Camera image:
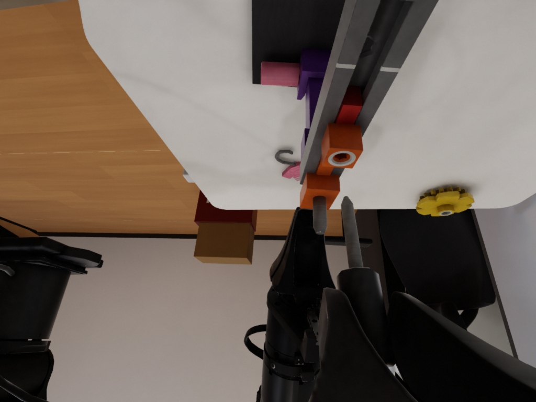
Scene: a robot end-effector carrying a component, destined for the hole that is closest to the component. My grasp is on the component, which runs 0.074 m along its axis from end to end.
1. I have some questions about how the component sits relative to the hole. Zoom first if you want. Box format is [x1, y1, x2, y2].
[240, 110, 390, 260]
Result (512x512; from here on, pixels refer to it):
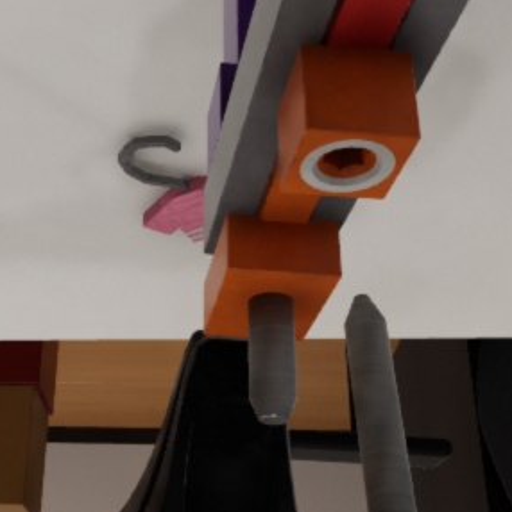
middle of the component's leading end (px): x=361, y=296
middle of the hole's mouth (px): x=347, y=167
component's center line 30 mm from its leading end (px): x=387, y=482
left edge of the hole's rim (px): x=314, y=170
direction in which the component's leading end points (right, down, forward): [0.04, -0.82, 0.56]
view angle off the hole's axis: 56°
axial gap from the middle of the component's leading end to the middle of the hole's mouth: 24.6 mm
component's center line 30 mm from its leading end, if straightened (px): x=376, y=493
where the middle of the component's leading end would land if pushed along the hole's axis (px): x=350, y=160
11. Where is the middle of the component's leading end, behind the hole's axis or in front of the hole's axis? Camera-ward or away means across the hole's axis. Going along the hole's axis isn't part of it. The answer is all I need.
in front
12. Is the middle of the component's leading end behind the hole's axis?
no
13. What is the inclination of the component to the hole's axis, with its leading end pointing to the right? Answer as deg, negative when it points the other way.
-3
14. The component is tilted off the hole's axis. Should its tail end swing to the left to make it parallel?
yes
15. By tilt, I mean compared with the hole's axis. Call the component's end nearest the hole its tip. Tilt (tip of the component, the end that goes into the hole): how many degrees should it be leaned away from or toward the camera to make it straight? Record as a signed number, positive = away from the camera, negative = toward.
-8°
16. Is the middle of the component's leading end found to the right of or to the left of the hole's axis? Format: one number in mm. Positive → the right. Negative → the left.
+0.7
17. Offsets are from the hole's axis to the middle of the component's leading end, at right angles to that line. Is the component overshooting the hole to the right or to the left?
right
